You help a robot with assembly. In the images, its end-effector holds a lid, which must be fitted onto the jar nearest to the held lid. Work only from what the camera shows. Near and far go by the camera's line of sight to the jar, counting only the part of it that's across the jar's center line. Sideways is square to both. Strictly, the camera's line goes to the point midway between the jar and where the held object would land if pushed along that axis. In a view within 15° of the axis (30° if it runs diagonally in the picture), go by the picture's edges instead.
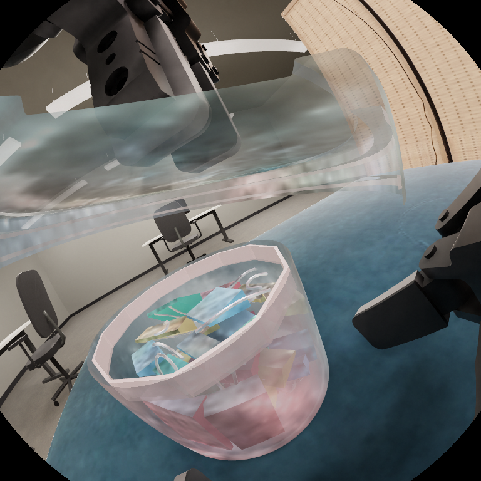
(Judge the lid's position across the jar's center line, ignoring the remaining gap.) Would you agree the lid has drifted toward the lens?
Yes
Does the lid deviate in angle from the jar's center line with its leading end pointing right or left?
left
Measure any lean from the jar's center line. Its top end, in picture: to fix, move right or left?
left
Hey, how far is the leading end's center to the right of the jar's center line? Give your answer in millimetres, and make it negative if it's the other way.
11
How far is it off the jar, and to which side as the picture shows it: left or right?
11 mm to the right
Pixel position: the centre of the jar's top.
(180, 296)
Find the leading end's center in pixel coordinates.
(174, 217)
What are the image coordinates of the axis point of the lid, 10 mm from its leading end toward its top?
(167, 181)
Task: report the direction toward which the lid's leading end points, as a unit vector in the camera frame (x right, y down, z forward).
[0.16, 0.97, 0.21]
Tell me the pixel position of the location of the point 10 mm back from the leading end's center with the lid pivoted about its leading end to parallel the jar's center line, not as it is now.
(158, 184)
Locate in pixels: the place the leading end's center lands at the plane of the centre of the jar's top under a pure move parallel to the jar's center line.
(222, 305)
